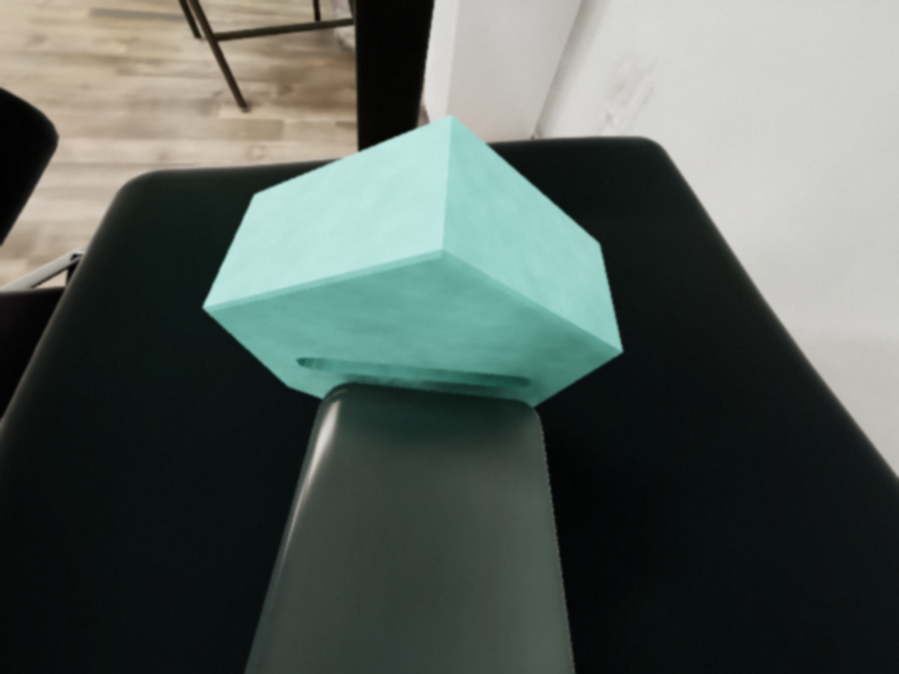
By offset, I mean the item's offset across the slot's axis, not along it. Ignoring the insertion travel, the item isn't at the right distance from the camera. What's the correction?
Bring it closer to the camera.
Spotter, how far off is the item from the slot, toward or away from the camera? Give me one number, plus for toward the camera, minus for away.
-10.3 mm
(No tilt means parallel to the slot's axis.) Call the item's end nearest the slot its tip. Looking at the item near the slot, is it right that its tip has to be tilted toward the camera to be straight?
Yes
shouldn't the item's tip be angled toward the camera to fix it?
yes
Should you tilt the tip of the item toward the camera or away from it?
toward
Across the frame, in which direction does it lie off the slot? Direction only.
right
